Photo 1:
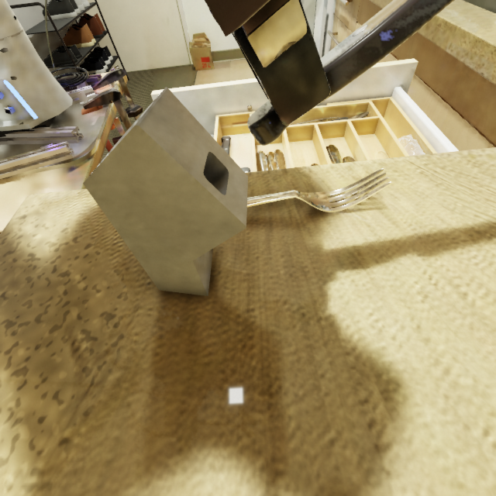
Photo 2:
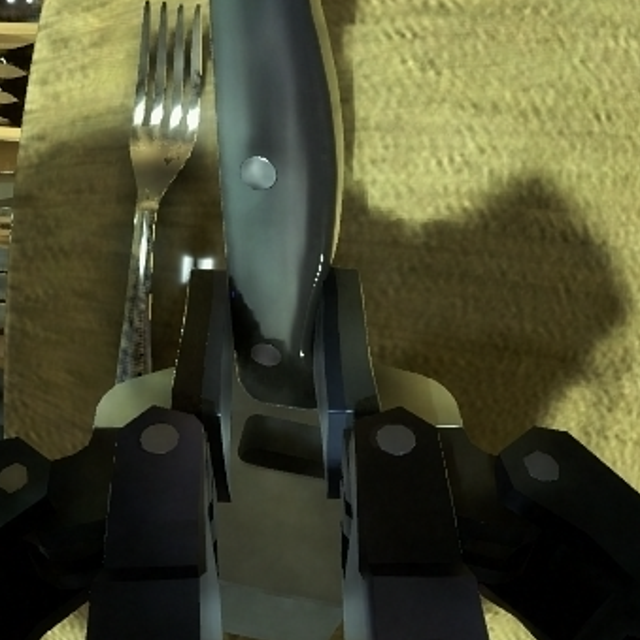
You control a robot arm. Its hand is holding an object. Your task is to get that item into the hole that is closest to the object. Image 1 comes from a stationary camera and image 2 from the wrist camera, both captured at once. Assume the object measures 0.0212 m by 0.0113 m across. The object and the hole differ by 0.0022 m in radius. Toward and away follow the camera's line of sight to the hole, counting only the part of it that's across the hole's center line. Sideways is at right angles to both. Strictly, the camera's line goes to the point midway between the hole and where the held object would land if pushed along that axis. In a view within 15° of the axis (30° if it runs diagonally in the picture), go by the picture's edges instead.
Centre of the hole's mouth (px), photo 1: (217, 172)
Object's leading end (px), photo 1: (252, 134)
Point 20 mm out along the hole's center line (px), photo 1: (248, 148)
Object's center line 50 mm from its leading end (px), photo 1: (355, 55)
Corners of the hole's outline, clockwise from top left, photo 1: (209, 149), (229, 170), (225, 197), (202, 175)
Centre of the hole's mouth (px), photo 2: (290, 446)
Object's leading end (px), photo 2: (290, 393)
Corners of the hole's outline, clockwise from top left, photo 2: (247, 411), (343, 431), (336, 482), (234, 461)
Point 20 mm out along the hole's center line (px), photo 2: (300, 399)
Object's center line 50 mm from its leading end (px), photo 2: (286, 188)
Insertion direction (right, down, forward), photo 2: [-0.14, 0.64, 0.75]
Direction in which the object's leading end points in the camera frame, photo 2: [-0.01, 0.71, 0.70]
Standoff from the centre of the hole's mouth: 25 mm
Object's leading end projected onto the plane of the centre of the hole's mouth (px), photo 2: (279, 453)
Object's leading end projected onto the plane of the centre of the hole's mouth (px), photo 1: (213, 166)
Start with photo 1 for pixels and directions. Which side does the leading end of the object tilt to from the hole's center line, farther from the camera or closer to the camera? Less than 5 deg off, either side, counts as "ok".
Closer
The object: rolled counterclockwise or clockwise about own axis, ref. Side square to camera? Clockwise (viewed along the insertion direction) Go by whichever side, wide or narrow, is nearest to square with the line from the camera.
Counterclockwise
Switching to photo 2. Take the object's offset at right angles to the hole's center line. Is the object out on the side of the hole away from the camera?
No
